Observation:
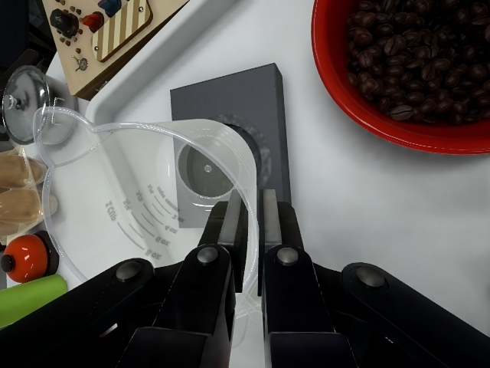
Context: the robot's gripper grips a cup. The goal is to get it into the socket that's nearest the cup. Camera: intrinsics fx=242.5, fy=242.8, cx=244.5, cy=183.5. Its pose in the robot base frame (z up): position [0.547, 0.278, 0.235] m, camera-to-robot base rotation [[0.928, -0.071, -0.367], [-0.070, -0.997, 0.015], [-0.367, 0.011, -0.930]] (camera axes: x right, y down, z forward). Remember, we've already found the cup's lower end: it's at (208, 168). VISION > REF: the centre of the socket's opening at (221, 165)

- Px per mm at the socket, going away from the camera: 1.0
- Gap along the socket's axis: 42 mm
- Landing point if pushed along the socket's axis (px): (233, 170)
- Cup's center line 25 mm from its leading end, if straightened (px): (187, 166)
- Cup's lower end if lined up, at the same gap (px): (195, 162)
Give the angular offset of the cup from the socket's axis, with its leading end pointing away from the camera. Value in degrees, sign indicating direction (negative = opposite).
16.4
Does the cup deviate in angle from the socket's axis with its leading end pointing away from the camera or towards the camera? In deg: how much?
16.4 deg away
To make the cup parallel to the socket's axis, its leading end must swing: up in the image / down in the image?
Down
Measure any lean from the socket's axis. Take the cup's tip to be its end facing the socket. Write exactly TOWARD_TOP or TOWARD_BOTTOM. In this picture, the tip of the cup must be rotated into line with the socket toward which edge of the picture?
TOWARD_BOTTOM
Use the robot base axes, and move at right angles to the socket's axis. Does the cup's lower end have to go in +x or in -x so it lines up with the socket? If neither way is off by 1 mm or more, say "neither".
-x
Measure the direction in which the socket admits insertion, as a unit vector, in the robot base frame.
[0.00, 0.00, -1.00]
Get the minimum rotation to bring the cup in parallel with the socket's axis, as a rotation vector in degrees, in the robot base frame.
[-21, -12, 0]
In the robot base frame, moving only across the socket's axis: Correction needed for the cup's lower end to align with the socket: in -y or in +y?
+y
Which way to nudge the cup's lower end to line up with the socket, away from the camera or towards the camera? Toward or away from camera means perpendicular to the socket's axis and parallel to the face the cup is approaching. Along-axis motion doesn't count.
Away
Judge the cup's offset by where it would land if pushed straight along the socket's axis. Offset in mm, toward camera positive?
11 mm
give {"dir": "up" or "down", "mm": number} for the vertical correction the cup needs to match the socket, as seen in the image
{"dir": "up", "mm": 3}
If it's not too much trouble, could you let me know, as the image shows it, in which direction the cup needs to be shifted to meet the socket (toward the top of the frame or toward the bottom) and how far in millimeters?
Toward the top of the frame, 3 mm
